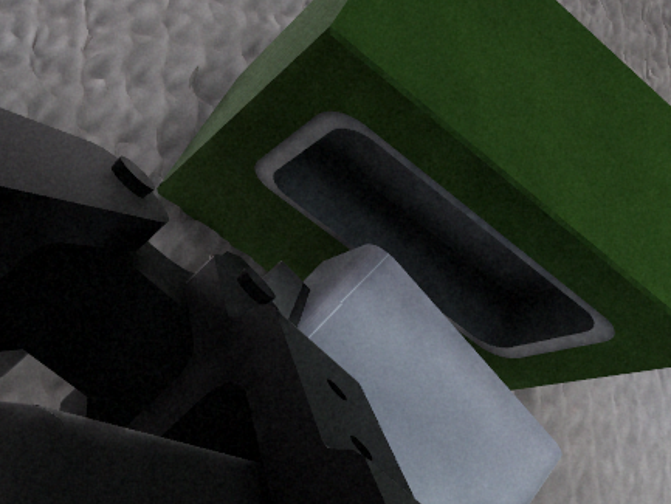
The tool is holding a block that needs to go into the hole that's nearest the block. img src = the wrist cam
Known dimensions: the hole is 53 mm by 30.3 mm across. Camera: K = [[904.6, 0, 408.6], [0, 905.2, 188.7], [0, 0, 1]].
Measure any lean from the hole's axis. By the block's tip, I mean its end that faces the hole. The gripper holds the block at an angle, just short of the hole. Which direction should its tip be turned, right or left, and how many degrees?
Left, 14 degrees

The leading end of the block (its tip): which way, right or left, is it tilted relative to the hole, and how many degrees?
Right, 14°

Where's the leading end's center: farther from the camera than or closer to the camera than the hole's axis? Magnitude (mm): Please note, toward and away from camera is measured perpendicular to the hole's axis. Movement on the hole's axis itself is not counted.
farther, 17.4 mm

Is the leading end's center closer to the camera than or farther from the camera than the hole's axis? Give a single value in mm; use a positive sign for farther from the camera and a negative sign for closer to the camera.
17.4

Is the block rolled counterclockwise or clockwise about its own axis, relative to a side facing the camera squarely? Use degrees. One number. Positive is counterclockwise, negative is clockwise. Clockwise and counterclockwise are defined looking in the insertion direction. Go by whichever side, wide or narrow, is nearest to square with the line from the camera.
-20

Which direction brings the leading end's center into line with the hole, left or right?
left

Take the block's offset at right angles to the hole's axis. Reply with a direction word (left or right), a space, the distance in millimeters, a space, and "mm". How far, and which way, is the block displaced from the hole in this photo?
right 8.8 mm

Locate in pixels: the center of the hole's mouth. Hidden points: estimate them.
[429, 250]

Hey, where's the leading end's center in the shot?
[436, 357]

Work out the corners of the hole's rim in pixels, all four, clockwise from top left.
[264, 179], [346, 119], [607, 327], [493, 351]

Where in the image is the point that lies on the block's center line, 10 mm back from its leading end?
[401, 400]

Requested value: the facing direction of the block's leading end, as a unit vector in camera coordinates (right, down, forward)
[0.61, -0.63, 0.49]

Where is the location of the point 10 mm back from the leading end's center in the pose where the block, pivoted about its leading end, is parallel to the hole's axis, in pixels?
[413, 408]

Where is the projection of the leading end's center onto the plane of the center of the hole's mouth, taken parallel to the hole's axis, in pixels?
[456, 314]
